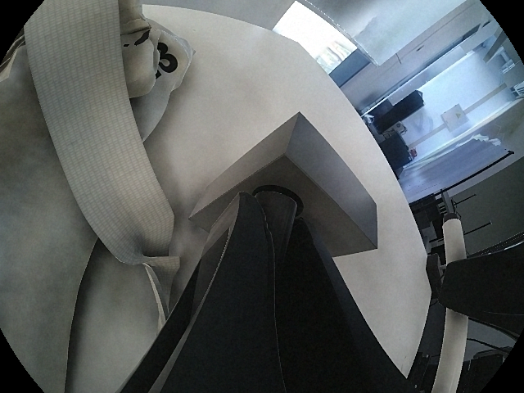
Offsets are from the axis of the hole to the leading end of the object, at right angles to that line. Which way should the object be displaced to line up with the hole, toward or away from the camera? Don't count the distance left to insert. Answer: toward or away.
away
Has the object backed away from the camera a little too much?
No
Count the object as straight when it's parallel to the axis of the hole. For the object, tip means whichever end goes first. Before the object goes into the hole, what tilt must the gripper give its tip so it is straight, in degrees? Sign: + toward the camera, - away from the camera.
-11°
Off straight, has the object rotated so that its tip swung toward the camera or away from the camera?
Toward the camera
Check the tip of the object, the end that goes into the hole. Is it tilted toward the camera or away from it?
Toward the camera
